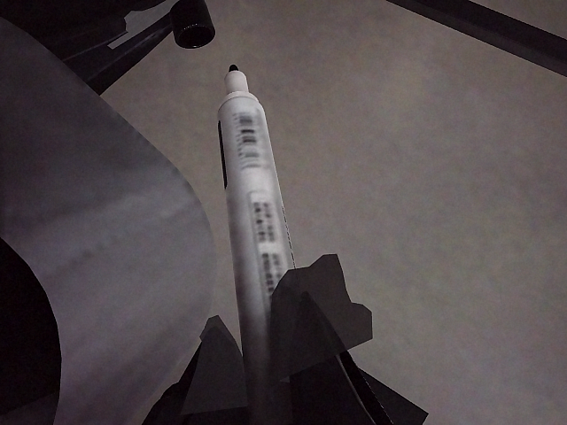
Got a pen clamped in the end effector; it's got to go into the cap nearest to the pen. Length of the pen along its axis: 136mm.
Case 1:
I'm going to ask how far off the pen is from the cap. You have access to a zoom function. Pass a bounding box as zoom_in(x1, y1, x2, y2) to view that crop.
zoom_in(110, 0, 320, 210)
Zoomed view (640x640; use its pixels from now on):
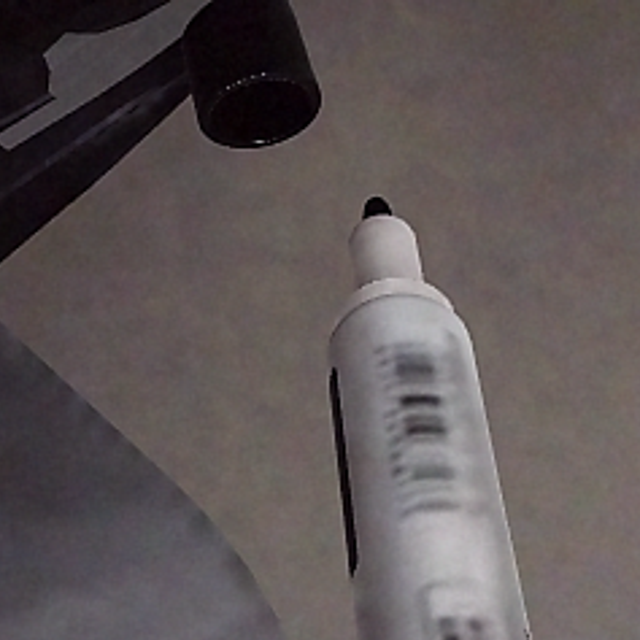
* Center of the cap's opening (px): (261, 113)
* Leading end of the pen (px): (375, 201)
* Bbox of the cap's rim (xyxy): [210, 81, 311, 143]
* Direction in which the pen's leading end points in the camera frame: [-0.14, -0.73, 0.67]
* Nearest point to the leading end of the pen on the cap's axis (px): (292, 224)
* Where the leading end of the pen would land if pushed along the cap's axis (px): (342, 91)

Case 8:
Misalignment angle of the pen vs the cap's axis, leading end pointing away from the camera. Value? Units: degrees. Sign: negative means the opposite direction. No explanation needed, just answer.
26

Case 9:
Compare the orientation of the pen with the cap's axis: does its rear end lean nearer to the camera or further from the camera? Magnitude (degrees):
Nearer, 26°
